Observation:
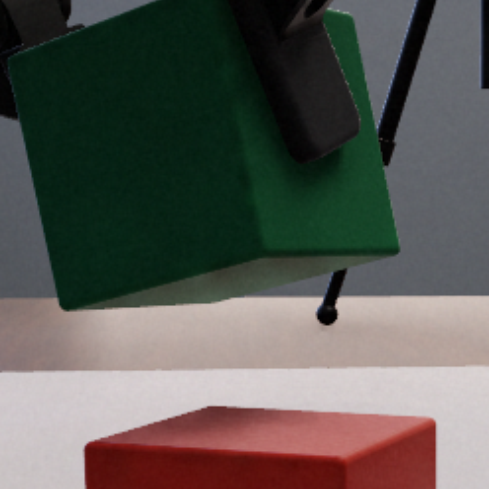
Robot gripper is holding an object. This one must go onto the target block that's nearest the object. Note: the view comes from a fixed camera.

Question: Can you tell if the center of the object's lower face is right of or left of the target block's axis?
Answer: left

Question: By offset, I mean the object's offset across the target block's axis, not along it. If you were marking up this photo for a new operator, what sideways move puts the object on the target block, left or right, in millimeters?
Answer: Right, 5.6 mm

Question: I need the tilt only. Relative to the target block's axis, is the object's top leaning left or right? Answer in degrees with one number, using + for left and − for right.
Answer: +10

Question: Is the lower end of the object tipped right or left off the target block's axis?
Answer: right

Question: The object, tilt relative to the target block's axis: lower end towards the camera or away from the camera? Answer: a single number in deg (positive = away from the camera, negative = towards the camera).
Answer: -10

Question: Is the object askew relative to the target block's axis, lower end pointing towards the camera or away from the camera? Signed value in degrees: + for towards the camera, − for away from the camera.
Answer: +10

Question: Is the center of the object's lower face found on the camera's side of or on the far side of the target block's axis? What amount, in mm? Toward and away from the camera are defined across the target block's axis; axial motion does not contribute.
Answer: Hard to tell from this view: somewhere between 20.0 mm to the far side and 31.0 mm to the far side. A closer look or another angle would help.

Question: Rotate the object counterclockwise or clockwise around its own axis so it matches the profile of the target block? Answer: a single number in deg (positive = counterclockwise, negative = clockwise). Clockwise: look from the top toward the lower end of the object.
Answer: +11

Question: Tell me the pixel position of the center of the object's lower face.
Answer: (235, 282)

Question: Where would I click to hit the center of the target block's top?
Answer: (269, 428)

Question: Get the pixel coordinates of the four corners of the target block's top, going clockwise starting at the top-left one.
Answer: (79, 441), (207, 403), (439, 416), (343, 458)

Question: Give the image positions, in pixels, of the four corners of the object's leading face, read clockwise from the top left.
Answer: (57, 313), (263, 256), (404, 254), (213, 304)

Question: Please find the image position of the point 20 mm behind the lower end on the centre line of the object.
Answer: (215, 183)

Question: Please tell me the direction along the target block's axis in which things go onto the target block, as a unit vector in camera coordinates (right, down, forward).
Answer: [-0.01, 0.98, 0.20]

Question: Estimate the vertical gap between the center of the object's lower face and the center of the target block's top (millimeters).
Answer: 24.7

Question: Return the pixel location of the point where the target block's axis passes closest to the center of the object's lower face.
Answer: (266, 294)

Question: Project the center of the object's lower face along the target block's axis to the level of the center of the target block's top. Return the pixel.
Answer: (239, 406)

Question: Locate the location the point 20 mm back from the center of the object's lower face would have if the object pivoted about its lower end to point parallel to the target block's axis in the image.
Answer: (233, 180)
